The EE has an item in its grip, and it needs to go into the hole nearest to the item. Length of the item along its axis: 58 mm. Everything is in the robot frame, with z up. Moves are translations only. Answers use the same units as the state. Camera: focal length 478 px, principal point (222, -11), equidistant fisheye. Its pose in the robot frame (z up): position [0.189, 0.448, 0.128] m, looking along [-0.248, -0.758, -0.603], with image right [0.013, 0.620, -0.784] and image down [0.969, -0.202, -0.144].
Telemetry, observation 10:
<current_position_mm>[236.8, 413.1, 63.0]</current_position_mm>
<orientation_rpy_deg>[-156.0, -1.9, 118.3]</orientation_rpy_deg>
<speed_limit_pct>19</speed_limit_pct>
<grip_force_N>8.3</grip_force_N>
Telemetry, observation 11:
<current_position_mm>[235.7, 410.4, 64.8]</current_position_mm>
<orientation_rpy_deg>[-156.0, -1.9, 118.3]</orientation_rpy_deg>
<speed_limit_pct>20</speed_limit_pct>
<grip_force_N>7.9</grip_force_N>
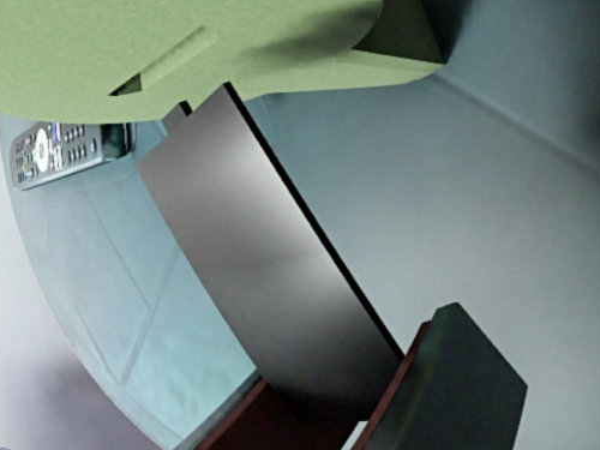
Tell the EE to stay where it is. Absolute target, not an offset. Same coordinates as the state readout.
[235.7, 410.4, 64.8]
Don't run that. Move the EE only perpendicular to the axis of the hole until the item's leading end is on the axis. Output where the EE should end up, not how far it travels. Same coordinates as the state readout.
[235.9, 409.8, 65.3]
